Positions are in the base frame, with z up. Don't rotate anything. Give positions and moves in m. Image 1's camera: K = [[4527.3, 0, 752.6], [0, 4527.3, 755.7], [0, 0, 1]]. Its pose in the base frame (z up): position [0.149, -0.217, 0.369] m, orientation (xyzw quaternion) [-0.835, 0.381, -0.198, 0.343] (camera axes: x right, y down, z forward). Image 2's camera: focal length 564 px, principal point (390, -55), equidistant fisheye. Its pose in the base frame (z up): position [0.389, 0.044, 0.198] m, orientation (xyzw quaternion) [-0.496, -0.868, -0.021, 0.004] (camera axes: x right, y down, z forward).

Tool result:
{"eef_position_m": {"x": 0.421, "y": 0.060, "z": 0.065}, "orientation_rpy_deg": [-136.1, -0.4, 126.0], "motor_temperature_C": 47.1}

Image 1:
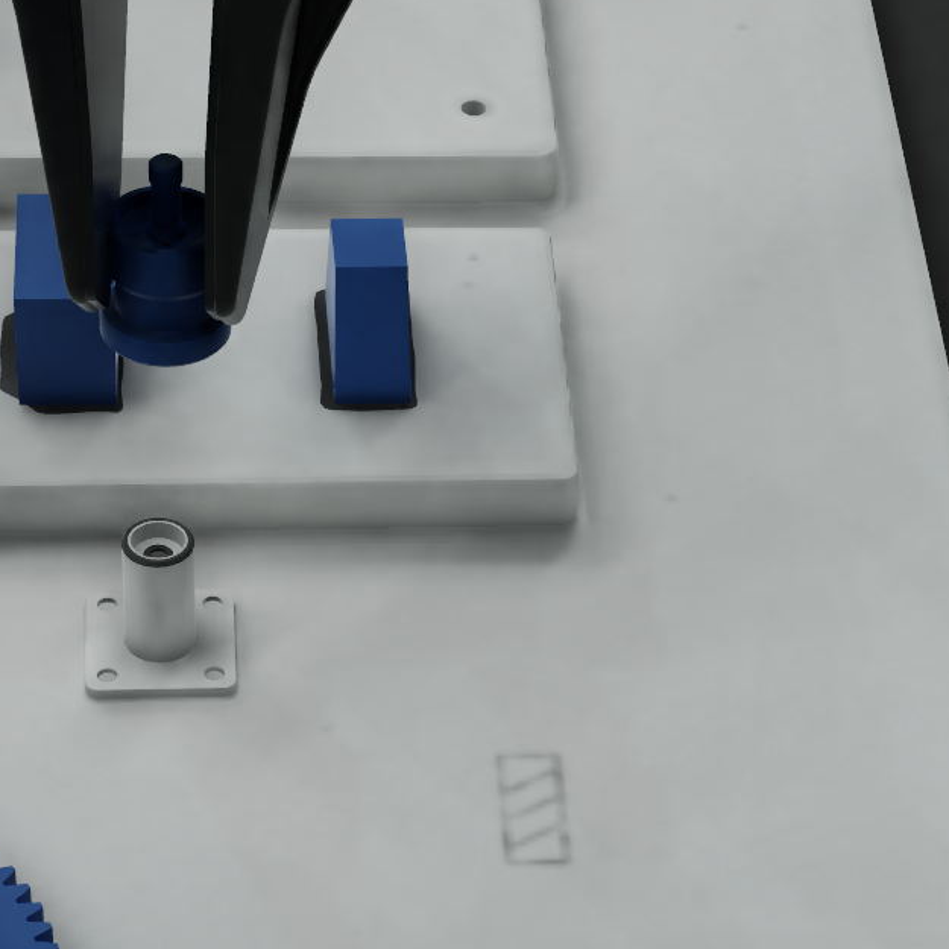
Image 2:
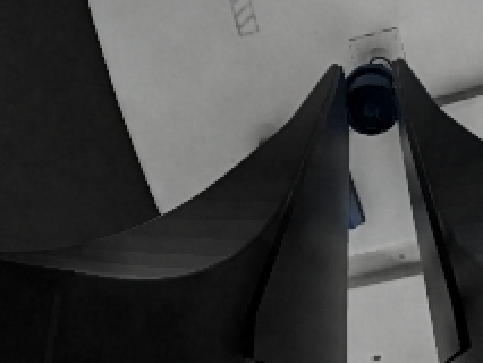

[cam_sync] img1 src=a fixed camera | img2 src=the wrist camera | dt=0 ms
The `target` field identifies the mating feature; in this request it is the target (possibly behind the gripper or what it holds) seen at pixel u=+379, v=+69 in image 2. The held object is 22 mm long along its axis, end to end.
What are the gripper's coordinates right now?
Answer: {"x": 0.421, "y": 0.060, "z": 0.065}

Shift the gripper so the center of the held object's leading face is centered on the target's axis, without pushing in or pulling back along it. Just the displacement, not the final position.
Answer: {"x": 0.002, "y": 0.004, "z": 0.000}

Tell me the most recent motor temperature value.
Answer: 47.1 C
